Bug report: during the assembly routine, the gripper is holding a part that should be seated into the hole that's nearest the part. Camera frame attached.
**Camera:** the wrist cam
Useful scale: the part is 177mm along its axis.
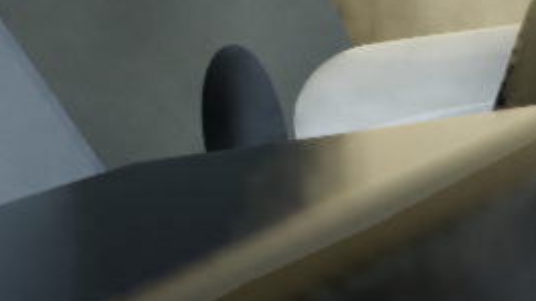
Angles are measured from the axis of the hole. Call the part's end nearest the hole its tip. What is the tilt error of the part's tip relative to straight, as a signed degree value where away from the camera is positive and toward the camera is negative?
+7.9°
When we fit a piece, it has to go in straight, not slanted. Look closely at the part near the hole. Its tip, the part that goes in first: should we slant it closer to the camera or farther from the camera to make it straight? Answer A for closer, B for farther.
A
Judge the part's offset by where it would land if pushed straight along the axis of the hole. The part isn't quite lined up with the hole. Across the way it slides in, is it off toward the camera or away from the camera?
toward
